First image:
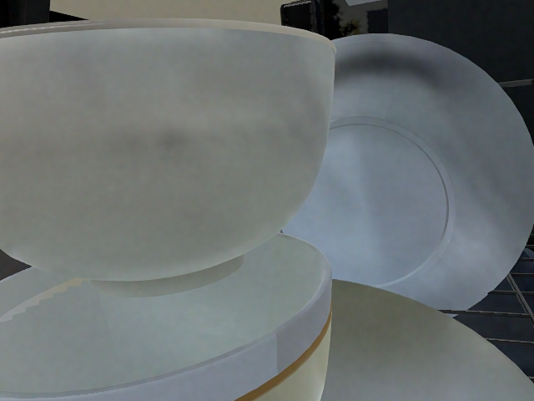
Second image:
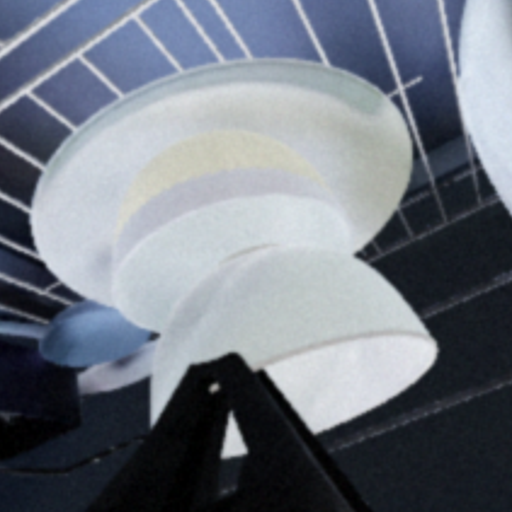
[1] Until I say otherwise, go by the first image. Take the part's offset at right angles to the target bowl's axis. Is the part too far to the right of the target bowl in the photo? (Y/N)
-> Y
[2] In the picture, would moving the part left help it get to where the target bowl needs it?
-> Yes
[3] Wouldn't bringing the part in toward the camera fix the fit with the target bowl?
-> Yes
